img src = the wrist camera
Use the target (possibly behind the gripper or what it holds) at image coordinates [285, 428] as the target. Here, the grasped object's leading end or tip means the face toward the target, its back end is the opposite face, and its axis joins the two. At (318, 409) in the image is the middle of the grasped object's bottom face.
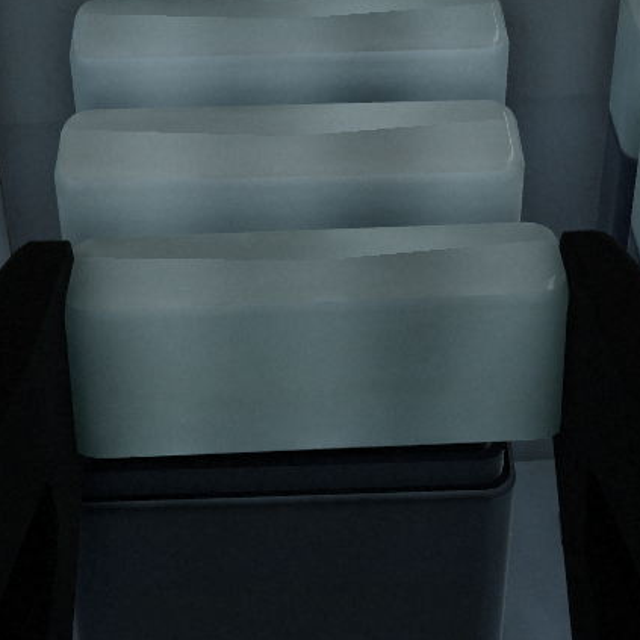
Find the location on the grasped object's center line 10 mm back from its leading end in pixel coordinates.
(315, 286)
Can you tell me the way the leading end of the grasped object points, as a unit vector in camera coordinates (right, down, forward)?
[0.01, 0.91, 0.42]
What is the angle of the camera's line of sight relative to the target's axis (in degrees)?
40.4
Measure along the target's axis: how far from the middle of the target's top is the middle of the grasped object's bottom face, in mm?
5.6 mm
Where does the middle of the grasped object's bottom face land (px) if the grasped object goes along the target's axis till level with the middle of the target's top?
(318, 465)
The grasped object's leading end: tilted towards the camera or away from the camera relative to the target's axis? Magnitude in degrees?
8.5 deg towards
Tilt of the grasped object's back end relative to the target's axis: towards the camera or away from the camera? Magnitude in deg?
8.5 deg away
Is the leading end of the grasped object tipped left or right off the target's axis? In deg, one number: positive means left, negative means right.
-0.8
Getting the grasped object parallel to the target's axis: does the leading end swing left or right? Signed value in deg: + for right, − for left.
-0.8
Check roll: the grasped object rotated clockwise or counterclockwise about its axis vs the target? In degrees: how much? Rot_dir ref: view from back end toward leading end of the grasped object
0.5 deg counterclockwise
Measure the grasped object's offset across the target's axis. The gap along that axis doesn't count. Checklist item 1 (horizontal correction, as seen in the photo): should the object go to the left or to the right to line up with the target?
Left
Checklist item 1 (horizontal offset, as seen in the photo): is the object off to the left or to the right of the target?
Right
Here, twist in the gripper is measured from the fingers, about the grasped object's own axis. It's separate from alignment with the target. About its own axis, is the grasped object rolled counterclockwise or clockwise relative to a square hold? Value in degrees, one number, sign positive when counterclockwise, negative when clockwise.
1.0
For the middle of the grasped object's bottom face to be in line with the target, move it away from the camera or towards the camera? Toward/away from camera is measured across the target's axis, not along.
Away
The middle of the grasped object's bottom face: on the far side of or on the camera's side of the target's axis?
Camera's side
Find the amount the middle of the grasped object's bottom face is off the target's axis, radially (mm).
4.0
